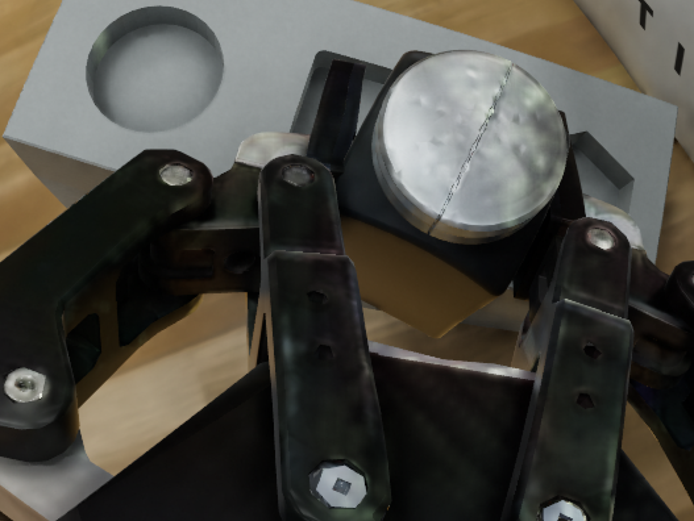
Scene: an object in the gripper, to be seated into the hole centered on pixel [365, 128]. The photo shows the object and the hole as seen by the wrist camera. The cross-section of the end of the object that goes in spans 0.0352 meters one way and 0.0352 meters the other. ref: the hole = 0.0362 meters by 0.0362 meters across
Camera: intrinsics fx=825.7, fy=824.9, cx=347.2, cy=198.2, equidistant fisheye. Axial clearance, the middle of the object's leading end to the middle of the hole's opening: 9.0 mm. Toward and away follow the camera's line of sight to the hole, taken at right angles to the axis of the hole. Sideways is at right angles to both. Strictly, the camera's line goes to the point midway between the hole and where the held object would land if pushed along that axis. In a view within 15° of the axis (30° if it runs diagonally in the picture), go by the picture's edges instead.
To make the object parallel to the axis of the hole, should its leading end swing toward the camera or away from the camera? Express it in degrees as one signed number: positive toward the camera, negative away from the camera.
-1
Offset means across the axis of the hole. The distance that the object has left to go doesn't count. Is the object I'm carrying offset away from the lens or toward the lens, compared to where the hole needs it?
It's offset toward the lens.
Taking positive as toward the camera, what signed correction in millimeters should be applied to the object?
-25 mm
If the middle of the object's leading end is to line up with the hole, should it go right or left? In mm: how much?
left, 20 mm
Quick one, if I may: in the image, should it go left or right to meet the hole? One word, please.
left
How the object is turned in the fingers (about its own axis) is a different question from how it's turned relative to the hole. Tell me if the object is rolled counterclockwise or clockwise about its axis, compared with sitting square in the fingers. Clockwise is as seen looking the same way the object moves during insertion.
clockwise
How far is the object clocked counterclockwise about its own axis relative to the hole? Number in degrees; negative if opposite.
-11
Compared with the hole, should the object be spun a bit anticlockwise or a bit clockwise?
anticlockwise
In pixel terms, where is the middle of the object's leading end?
(403, 241)
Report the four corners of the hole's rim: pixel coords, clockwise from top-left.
(317, 47), (450, 87), (417, 215), (275, 173)
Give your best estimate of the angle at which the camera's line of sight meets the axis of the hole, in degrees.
22 deg
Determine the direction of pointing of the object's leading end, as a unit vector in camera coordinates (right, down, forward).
[-0.09, 0.29, 0.95]
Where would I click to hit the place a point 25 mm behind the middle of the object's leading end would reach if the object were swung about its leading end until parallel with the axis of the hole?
(423, 213)
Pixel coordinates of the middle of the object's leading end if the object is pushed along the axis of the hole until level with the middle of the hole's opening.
(397, 249)
